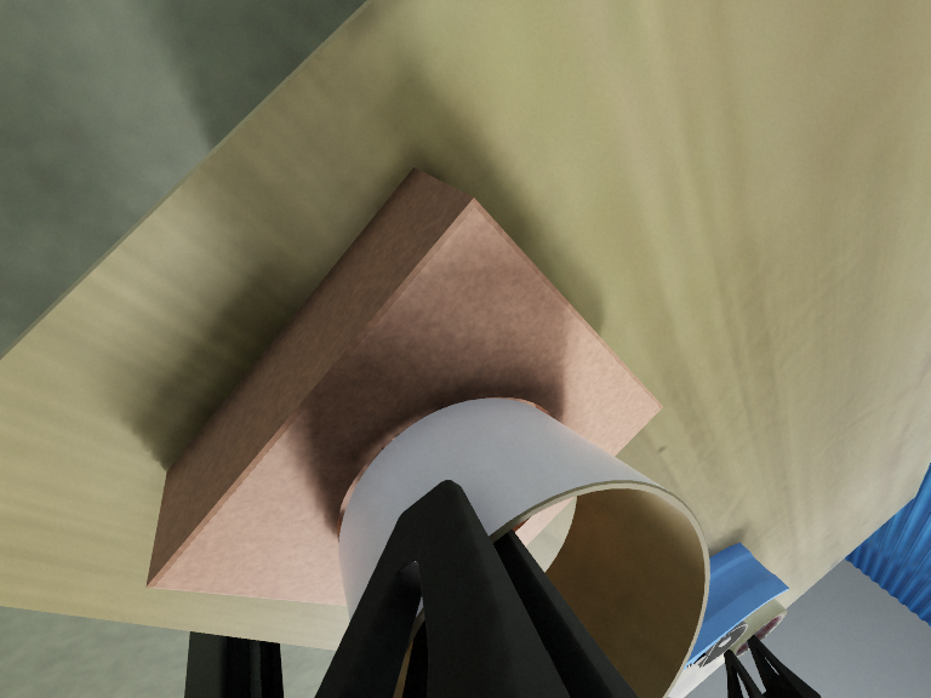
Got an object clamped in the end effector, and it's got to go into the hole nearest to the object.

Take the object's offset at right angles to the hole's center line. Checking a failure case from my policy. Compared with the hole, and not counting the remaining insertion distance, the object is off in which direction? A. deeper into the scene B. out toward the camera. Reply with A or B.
B

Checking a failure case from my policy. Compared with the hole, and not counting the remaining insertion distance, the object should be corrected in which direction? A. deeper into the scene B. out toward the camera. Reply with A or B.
A

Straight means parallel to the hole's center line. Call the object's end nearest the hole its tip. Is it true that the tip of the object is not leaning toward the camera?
Yes

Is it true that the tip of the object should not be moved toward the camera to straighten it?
No
